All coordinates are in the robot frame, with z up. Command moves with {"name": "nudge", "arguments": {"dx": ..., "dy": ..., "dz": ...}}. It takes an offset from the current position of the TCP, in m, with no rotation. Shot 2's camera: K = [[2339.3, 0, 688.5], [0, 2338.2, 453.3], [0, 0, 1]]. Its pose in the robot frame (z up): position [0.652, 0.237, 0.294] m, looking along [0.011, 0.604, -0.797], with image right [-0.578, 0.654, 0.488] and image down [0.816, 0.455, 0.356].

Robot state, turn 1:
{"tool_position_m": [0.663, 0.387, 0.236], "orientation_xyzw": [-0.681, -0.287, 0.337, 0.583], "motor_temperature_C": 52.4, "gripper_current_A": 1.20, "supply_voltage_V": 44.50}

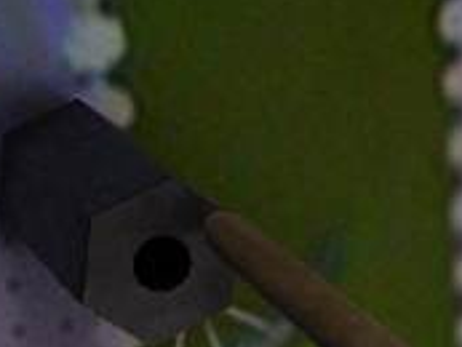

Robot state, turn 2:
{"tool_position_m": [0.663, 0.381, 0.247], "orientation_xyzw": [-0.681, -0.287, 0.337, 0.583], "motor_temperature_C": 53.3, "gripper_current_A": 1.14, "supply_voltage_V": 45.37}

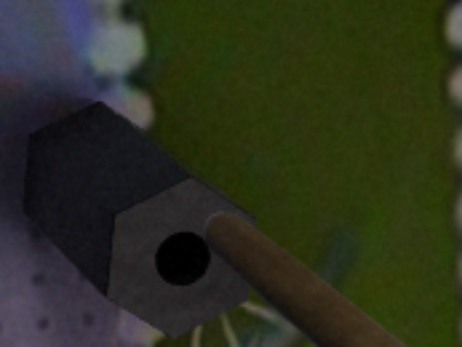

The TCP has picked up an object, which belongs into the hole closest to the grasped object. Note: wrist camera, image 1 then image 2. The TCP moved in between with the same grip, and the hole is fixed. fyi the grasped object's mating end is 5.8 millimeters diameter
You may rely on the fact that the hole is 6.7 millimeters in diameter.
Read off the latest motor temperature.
53.3 C
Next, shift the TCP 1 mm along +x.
{"name": "nudge", "arguments": {"dx": 0.001, "dy": 0.000, "dz": 0.000}}
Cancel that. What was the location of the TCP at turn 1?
[0.663, 0.387, 0.236]
